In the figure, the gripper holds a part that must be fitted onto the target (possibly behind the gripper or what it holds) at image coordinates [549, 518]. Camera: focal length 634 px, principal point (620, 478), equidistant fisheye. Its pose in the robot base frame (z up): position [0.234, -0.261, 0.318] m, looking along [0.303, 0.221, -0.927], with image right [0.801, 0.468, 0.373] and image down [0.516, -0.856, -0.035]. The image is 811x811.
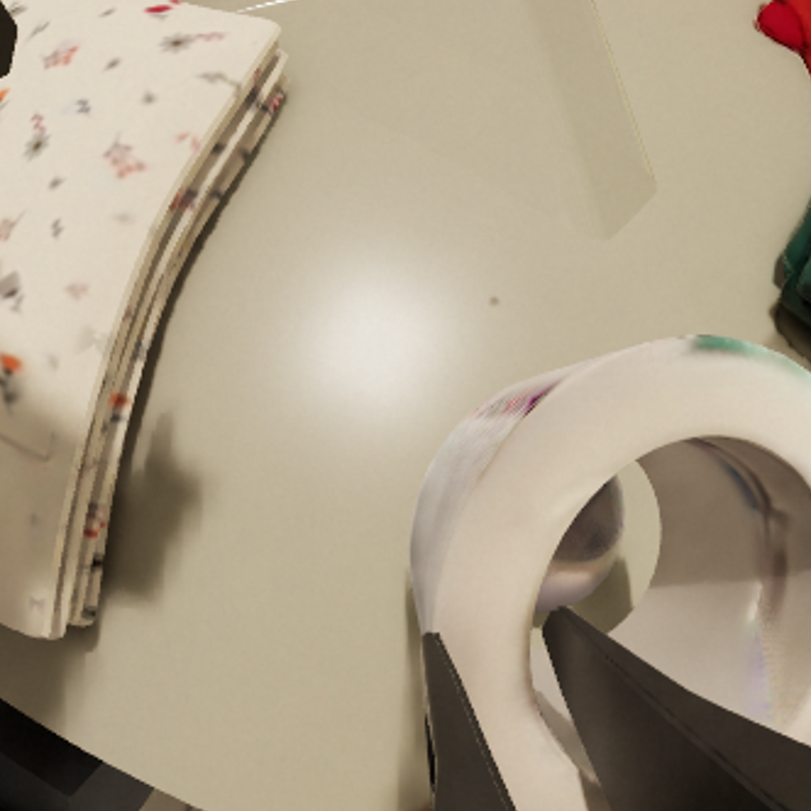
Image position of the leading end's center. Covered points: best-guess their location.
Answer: (566, 544)
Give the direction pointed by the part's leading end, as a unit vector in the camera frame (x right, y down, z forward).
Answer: [-0.38, -0.09, 0.92]
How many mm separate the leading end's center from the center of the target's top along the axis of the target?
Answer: Can't tell exactly from this far: probably 14 to 40 mm. A closer look would settle it.
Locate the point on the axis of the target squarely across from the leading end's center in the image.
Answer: (567, 520)
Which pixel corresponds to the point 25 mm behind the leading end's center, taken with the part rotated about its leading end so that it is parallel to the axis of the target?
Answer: (589, 548)
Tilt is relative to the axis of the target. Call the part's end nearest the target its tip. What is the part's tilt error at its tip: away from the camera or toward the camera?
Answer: The tip is off by 2° toward the camera.
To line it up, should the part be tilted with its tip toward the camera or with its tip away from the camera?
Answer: Tilt it 2° with its tip away from the camera.
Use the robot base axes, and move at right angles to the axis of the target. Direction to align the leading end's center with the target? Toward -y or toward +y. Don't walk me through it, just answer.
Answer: +y
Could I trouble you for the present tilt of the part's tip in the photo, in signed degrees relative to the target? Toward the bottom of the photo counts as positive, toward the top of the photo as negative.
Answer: -7°
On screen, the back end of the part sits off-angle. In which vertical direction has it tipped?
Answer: Down
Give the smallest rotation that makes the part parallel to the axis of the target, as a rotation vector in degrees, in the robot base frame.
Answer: [-6, -4, 0]
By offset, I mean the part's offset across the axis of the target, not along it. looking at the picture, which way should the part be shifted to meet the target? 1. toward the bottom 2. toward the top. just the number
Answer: 2
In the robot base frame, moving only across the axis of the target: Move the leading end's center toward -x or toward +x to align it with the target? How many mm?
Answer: 4 mm -x
